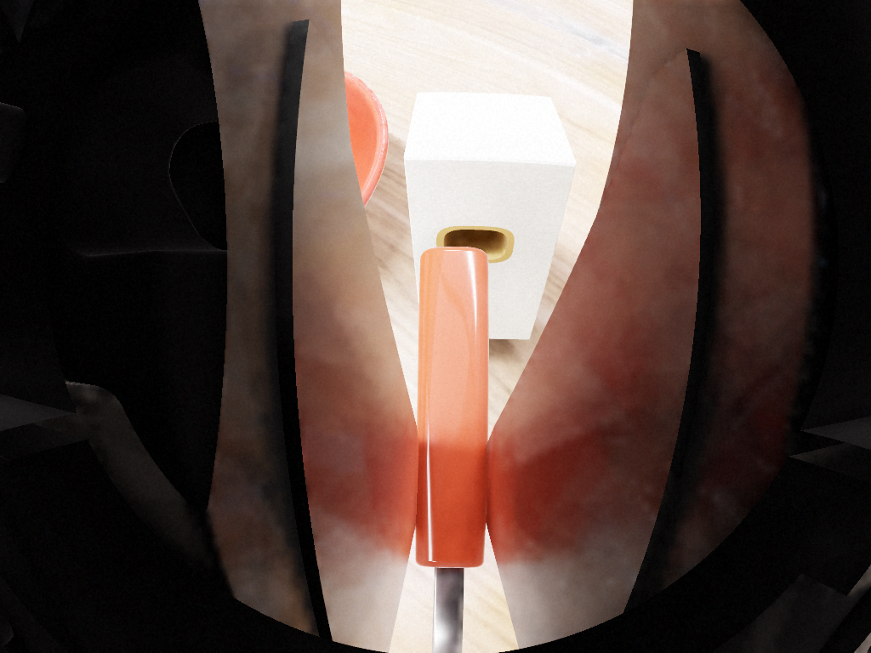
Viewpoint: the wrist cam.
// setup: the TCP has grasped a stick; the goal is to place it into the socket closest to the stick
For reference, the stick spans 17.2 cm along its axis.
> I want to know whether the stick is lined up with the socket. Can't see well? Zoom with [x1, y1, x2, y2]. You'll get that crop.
[230, 110, 610, 490]
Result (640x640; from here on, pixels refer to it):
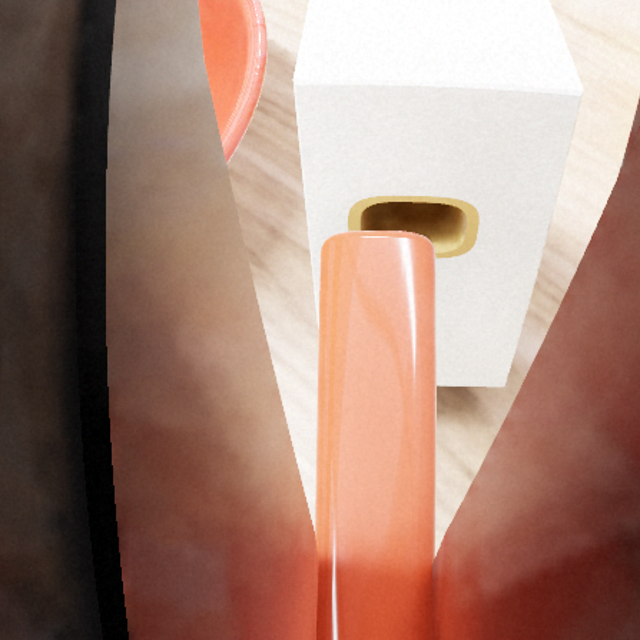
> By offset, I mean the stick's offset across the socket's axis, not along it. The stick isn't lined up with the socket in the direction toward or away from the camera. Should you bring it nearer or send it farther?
Farther
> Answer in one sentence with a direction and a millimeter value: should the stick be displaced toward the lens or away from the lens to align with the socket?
It should be displaced 6.7 mm away from the lens.
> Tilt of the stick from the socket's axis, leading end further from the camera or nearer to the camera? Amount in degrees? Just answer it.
4 degrees nearer
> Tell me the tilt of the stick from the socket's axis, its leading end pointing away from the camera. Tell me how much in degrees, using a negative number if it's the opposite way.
-4
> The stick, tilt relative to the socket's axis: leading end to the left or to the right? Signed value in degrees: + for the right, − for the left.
-1
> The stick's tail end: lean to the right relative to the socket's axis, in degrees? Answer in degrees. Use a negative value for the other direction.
1
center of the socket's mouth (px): (413, 228)
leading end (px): (377, 244)
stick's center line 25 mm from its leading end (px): (377, 365)
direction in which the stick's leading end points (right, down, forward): [0.03, -0.87, 0.49]
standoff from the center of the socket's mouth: 10.9 mm
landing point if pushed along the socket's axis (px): (379, 203)
